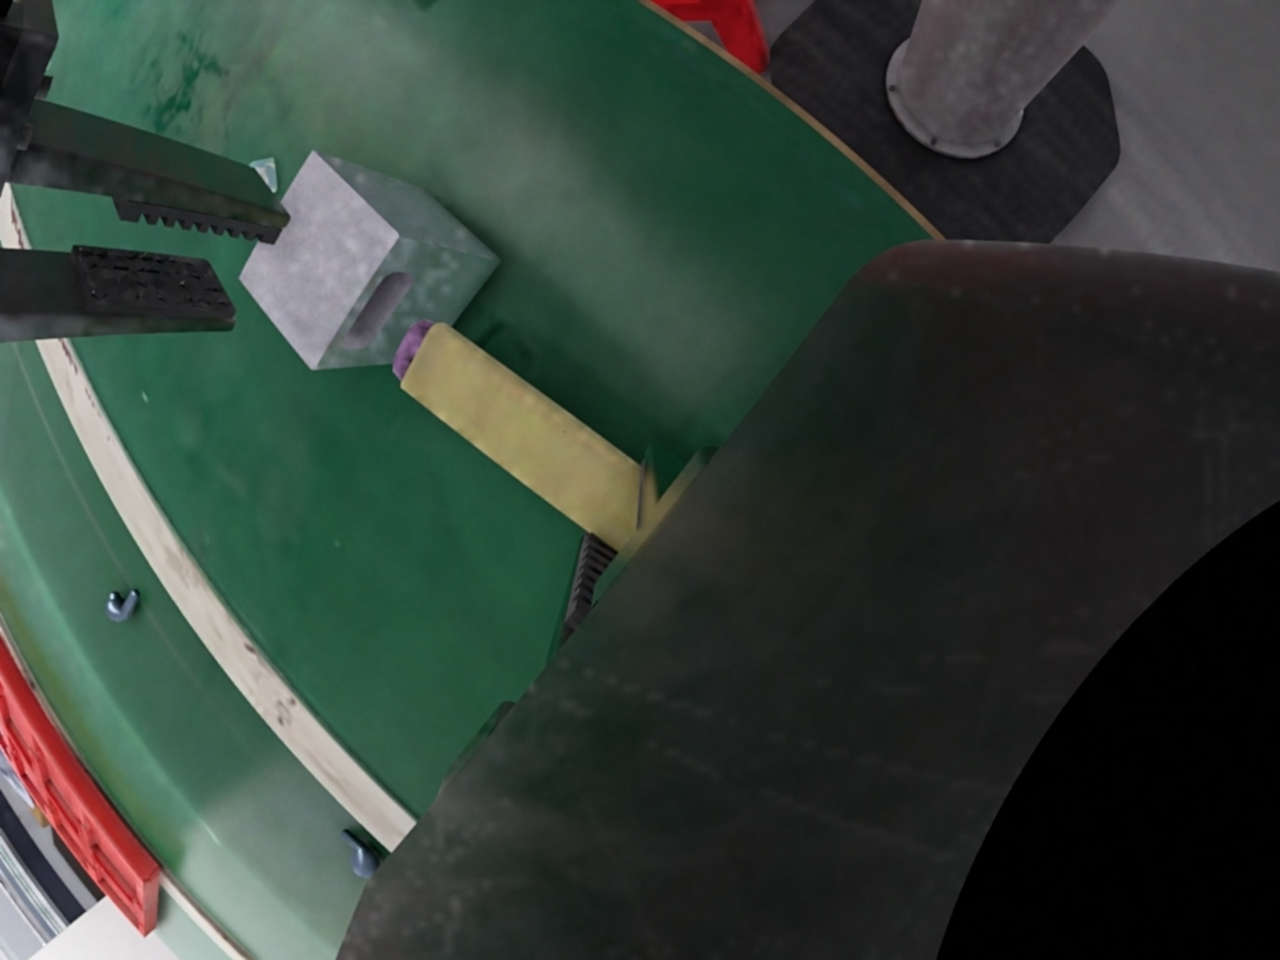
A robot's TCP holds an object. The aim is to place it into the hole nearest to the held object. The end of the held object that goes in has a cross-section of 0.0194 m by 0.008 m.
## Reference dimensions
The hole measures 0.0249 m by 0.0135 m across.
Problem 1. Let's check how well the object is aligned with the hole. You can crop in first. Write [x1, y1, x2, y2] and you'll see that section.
[250, 260, 610, 620]
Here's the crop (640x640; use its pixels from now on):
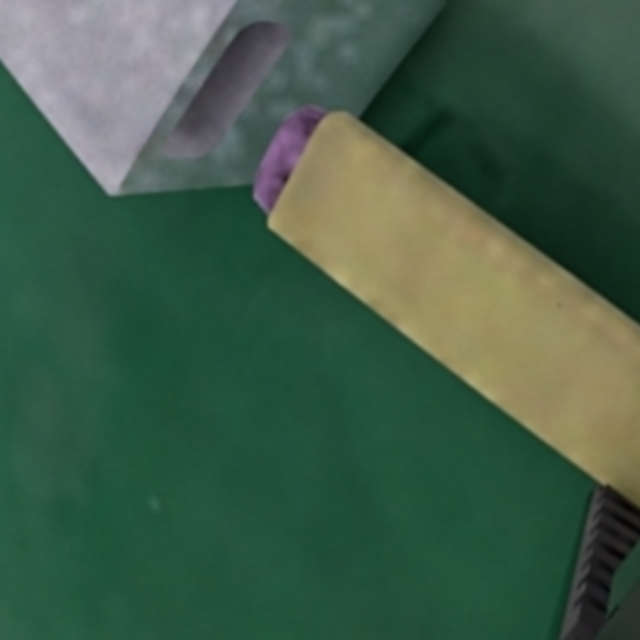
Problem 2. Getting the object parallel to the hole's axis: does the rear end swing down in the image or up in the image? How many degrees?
Down, 8.2 degrees
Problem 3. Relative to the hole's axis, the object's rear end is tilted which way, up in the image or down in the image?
Up
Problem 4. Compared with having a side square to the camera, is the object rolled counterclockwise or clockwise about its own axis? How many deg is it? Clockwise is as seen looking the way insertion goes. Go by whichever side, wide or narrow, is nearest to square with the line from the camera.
Counterclockwise, 21.1 degrees
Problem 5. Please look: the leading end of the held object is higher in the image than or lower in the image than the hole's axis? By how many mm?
0 mm
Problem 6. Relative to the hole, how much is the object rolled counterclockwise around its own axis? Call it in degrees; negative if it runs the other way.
0.4
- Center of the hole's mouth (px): [227, 91]
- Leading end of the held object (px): [277, 146]
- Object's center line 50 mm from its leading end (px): [554, 355]
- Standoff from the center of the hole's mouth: 11 mm
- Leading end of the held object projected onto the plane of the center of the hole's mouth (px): [230, 96]
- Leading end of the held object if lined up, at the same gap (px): [274, 142]
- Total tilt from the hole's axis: 8.2 degrees
